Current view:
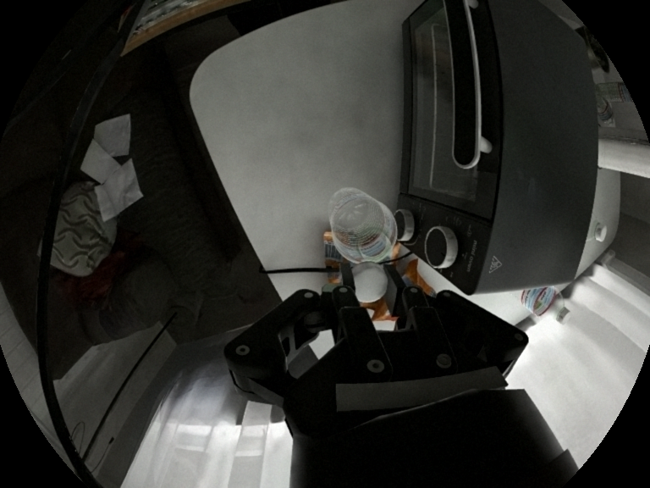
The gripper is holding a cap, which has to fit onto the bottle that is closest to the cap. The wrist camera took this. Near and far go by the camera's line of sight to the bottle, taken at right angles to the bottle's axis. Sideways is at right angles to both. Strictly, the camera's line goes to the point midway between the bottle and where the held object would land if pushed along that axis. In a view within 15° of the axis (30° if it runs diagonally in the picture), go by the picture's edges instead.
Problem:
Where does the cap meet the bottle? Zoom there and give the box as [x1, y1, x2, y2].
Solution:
[290, 200, 410, 320]
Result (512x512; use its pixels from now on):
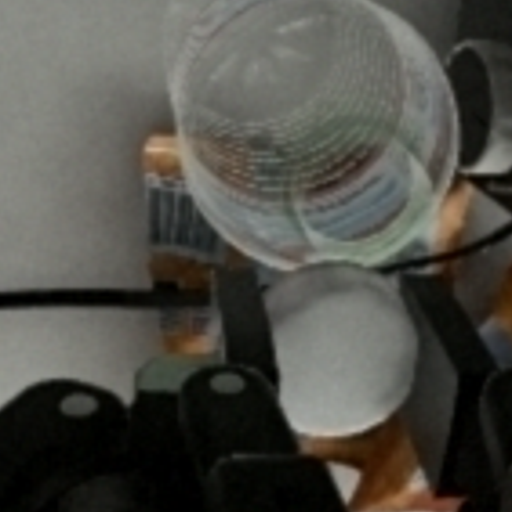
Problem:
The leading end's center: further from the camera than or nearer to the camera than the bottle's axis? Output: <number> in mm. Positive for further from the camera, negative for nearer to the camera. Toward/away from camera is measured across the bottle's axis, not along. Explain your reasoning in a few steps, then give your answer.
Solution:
Leading end at (327,335), bottle at (355,188)
Gap along the axis ≈ 28.6 mm
Pushed straight on, it lands at (300,266)
Its miss has a component of 44.4 px further from the camera
Scale that way ≈ 4.83 px/mm
Offset = 44.4 / 4.83 = 9.2 mm
So: +9.2
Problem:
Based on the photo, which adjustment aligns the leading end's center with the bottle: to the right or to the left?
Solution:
Right
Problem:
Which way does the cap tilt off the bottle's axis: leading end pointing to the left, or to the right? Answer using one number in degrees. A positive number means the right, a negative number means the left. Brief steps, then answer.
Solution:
Leading end at (327,335)
10 mm back along its center line: (337,365)
If it were straight, that would be at (338,364)
The difference has a component of 1.5 px to the left
At about 6.42 px/mm, that's 1.5 / 6.42 = 0.2 mm
Its rear end leans asin(0.2 / 10) = 1° that way, so its leading end points to the right
So: +1
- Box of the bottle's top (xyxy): [281, 116, 427, 257]
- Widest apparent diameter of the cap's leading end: 165 px
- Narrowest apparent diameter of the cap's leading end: 141 px
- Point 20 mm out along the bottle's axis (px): (380,227)
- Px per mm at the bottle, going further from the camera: 4.9
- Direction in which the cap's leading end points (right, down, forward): [0.00, -0.34, 0.94]
